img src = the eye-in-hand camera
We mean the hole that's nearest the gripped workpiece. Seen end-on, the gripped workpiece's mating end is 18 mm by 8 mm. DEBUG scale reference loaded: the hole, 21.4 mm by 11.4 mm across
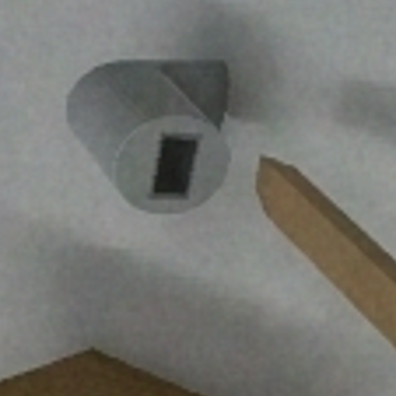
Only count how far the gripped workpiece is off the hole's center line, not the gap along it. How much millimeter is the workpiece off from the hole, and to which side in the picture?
20 mm to the right

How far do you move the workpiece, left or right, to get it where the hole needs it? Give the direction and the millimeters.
20 mm left

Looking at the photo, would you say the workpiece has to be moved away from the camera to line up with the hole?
No

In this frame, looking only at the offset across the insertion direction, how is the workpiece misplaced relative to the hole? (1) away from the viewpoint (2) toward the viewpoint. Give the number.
1
